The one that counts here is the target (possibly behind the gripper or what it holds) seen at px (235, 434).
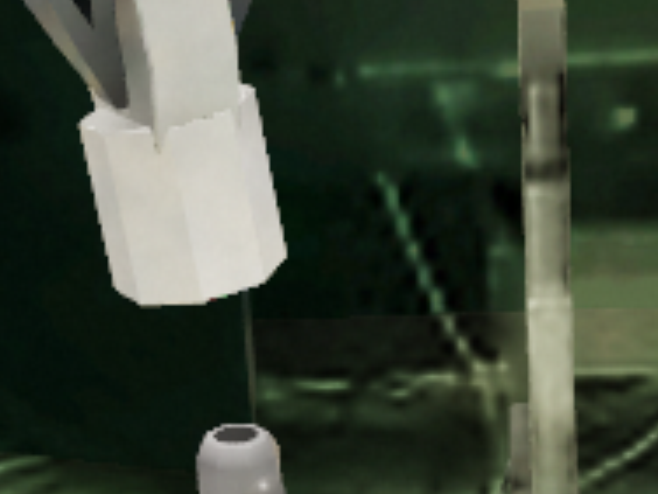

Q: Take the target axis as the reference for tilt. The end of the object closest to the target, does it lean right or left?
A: It leans right.
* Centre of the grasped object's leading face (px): [200, 275]
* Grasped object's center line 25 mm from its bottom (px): [151, 35]
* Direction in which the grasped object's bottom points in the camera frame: [0.23, 0.93, 0.28]
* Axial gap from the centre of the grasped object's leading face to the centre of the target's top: 17.3 mm
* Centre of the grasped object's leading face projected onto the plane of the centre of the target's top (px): [214, 435]
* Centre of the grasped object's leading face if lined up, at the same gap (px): [222, 274]
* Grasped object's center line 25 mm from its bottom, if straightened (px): [180, 32]
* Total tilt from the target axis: 7°
